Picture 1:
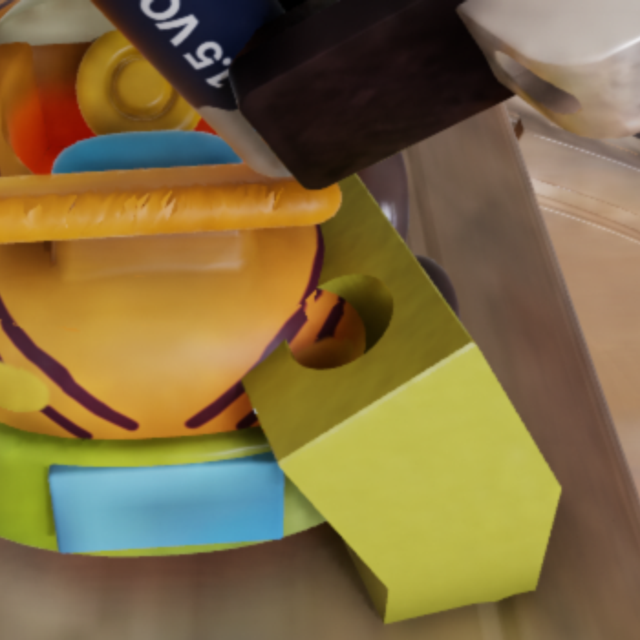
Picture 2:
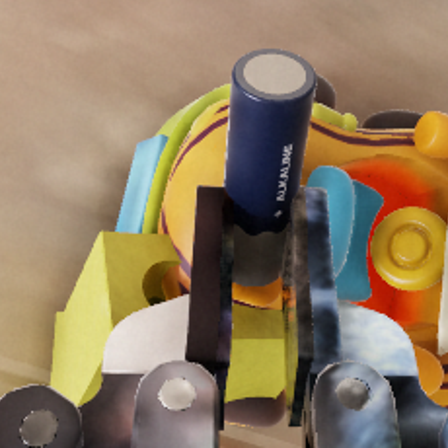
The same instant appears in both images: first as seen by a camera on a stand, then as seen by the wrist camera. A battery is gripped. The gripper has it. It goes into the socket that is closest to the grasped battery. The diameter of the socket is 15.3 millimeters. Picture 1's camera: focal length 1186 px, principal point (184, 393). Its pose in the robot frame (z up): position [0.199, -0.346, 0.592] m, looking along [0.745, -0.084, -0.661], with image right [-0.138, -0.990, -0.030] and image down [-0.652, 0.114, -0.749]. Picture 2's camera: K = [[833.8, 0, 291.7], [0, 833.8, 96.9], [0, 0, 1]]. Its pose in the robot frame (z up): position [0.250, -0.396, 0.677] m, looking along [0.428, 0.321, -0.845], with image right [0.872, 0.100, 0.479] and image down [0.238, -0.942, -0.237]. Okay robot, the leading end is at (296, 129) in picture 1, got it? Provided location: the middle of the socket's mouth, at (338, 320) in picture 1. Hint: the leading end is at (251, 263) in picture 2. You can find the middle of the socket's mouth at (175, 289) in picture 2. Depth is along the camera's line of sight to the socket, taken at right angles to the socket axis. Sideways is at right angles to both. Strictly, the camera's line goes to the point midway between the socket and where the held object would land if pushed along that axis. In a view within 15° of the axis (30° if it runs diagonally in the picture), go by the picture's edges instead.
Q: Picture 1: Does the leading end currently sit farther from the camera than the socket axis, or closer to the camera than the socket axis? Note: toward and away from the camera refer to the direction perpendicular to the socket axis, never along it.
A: farther
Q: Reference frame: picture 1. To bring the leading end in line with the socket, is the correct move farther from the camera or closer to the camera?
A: closer
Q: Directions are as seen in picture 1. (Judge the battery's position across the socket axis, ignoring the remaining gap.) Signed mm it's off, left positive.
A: -8.8 mm
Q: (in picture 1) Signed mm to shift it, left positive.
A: 8.8 mm
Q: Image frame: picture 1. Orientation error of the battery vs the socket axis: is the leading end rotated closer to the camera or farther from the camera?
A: farther
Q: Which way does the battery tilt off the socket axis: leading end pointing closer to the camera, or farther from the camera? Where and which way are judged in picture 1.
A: farther
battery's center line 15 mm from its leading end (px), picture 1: (241, 64)
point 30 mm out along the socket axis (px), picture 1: (227, 164)
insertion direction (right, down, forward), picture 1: [0.50, 0.55, 0.67]
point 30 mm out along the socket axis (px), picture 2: (222, 208)
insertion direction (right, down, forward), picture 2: [-0.40, 0.69, 0.61]
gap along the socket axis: 23.6 mm
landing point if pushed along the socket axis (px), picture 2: (211, 323)
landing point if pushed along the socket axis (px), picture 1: (374, 253)
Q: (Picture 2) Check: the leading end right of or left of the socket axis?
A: right
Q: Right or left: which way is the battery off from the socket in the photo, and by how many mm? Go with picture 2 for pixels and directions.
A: Right, 10.9 mm
